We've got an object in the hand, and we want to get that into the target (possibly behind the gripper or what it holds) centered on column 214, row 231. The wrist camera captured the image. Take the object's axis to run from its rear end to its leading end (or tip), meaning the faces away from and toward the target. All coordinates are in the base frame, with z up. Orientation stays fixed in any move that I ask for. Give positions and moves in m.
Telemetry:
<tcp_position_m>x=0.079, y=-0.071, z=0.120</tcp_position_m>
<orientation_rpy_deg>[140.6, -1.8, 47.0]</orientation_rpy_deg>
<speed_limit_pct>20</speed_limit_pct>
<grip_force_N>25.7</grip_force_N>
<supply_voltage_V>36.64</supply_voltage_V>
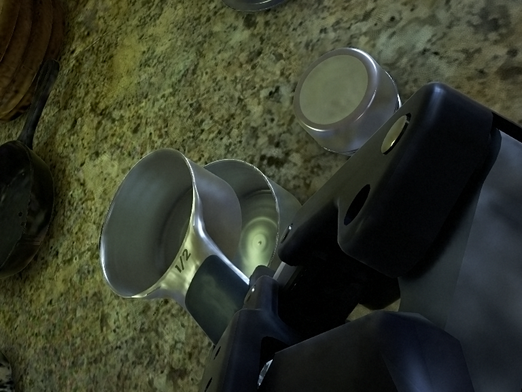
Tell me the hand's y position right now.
-0.071
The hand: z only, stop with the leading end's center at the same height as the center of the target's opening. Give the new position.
x=0.079, y=-0.071, z=0.104
